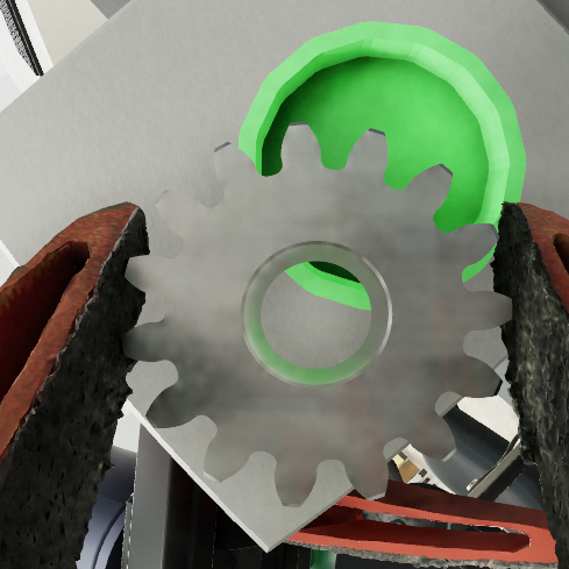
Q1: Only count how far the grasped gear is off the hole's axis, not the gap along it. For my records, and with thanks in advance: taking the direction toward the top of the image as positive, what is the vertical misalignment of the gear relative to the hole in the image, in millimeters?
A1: -22 mm
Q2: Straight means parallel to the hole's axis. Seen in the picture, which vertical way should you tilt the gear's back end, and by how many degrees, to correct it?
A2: Down, 8°
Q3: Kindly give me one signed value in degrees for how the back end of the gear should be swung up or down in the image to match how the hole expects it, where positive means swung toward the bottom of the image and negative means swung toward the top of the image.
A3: +8°
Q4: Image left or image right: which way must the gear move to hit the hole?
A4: Image right
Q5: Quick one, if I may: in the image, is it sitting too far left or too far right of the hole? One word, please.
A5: left
